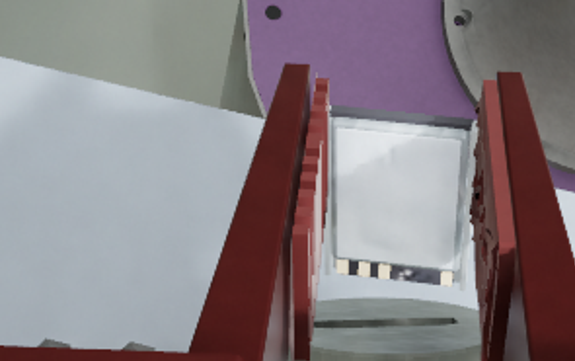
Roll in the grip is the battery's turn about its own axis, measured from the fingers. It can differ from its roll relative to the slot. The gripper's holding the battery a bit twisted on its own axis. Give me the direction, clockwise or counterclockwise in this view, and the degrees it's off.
Clockwise, 8°
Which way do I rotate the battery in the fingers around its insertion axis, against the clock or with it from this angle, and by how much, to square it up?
Against the clock, 8°
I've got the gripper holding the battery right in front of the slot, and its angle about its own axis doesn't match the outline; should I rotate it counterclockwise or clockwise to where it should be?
Rotate it 21° counterclockwise.
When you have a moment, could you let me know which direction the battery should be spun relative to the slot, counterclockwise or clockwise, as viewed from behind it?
Counterclockwise
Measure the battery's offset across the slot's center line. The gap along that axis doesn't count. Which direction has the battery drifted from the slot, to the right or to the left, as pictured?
It has drifted to the right.
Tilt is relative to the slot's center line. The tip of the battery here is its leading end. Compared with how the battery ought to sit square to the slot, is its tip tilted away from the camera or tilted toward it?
Away from the camera
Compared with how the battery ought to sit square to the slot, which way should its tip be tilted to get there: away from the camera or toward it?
Toward it
